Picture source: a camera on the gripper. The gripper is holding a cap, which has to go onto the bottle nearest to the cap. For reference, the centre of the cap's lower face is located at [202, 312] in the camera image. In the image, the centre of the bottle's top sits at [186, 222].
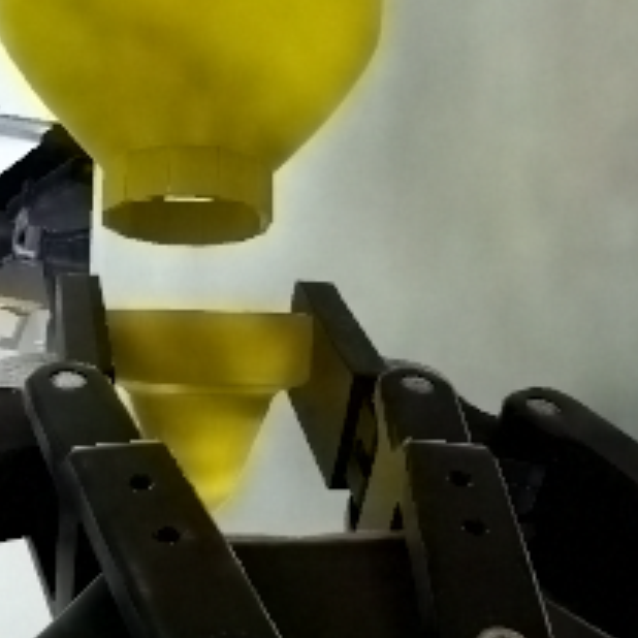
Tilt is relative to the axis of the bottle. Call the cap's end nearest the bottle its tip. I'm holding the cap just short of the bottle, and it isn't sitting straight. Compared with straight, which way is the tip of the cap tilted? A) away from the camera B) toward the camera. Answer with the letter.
B

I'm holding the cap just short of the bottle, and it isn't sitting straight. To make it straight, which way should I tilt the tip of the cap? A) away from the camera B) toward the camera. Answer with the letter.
A

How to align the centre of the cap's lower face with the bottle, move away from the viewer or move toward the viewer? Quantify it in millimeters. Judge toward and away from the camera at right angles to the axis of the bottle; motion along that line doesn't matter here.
Away, 7 mm

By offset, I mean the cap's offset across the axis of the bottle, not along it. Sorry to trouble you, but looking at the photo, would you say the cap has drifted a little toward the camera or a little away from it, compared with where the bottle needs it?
toward
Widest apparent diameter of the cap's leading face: 220 px
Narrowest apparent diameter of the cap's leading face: 5 px
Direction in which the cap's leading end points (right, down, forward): [0.03, -1.00, -0.01]

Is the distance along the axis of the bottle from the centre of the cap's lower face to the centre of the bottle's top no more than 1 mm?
No
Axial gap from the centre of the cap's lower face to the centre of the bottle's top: 19 mm
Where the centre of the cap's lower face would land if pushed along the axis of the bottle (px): [204, 210]
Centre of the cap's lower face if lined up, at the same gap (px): [184, 320]
